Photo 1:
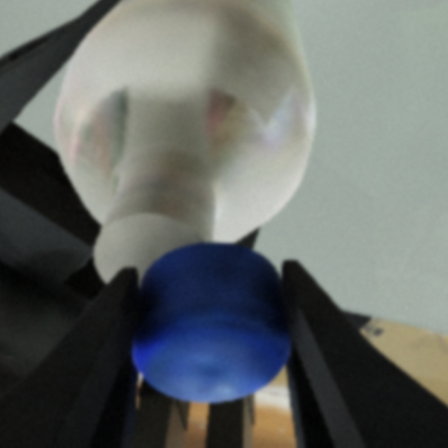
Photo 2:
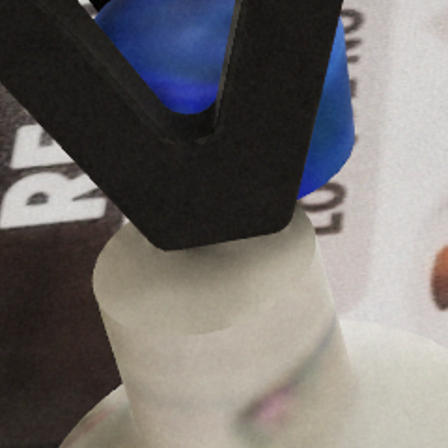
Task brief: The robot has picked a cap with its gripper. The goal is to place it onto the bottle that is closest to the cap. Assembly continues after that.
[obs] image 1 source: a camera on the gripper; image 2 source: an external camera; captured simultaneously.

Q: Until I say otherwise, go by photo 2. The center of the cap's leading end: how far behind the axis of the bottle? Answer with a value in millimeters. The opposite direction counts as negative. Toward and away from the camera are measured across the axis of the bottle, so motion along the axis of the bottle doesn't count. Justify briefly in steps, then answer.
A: Photo 2: leading end at (223, 146), bottle at (203, 259)
Photo 1: leading end at (211, 291), bottle at (152, 261)
Let g be the gap along the axis, d the offset away from photo 2's camera, and s the offset to the right in photo 2
s ≈ 5.4 mm
In photo 2 it looks 11.0 mm out along the axis: 0.79 g + 0.62 d - 0.01 s = 11.0
In photo 1 it looks 12.9 mm across the axis (right is positive): 0.91 d + 0.42 s = 12.9
Solving: g = 4.8 mm, d = 11.7 mm
=> 11.7
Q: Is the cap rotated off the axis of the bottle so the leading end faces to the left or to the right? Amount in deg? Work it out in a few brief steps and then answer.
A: Leading end at (223, 146)
10 mm back along its center line: (213, 66)
If it were straight, that would be at (202, 73)
The difference has a component of 11.8 px to the right
At about 9.48 px/mm, that's 11.8 / 9.48 = 1.2 mm
Its rear end leans asin(1.2 / 10) = 7° that way, so its leading end points to the left
=> left, 7°
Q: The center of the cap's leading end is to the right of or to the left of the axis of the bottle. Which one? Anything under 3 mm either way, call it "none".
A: right
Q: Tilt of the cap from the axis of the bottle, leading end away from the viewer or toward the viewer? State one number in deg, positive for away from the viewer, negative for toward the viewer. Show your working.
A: If it were straight, the cap would be seen about 53° from end-on
It's seen about 58° from end-on
Its rear end leans 58 - 53 = 5° away from the viewer, so its leading end points toward the viewer
=> -5
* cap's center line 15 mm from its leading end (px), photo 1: (212, 362)
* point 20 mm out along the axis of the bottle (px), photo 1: (130, 342)
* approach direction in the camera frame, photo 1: [0.02, -0.43, 0.90]
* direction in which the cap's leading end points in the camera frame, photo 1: [-0.07, -0.53, 0.85]
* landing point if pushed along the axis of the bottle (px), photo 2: (233, 180)
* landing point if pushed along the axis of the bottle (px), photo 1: (213, 274)
